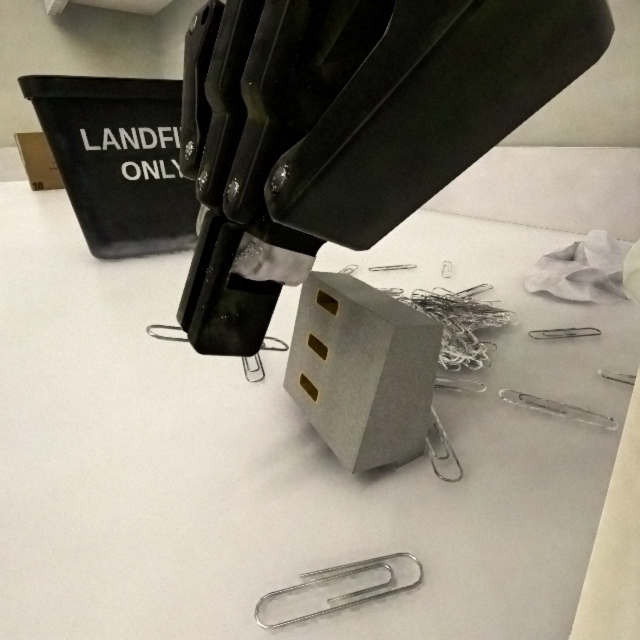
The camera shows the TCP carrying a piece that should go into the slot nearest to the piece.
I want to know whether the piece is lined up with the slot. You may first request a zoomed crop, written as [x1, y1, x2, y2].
[220, 250, 360, 390]
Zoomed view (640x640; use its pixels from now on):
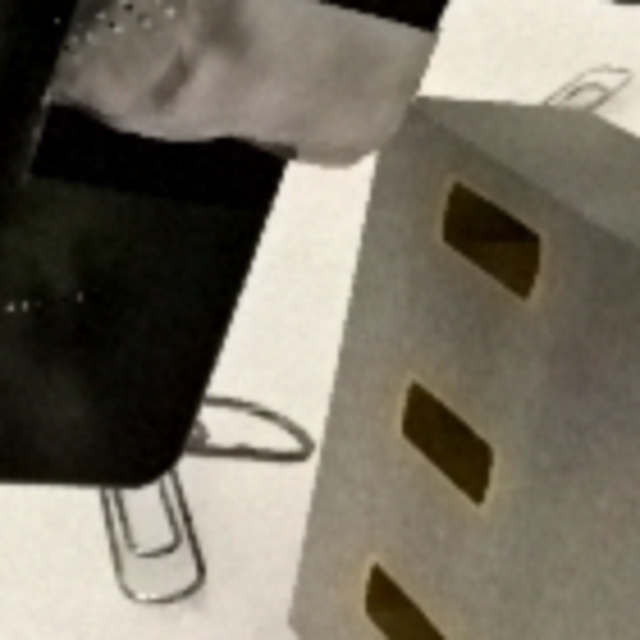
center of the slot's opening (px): (445, 440)
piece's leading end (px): (305, 434)
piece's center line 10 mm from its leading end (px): (202, 424)
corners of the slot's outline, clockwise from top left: (411, 374), (496, 450), (482, 511), (399, 431)
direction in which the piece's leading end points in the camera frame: [0.73, 0.12, 0.67]
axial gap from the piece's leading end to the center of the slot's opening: 15.9 mm
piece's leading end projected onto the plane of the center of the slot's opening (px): (472, 425)

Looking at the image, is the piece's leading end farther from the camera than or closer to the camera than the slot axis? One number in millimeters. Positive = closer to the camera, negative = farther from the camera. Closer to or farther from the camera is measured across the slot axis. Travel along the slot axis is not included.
4.5

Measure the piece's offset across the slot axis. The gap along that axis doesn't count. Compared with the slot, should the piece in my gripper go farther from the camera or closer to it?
It should go farther from the camera.

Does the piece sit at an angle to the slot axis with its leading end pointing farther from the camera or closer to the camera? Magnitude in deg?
11 degrees farther

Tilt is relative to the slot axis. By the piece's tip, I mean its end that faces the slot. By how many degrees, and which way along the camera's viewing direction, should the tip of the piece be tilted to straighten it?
11° toward the camera

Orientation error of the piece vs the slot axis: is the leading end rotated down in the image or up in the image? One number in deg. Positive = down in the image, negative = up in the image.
7

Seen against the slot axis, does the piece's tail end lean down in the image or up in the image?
up

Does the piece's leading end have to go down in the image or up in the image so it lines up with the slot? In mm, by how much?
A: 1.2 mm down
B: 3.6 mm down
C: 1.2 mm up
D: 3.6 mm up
A

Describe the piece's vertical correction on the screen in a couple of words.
Move it down
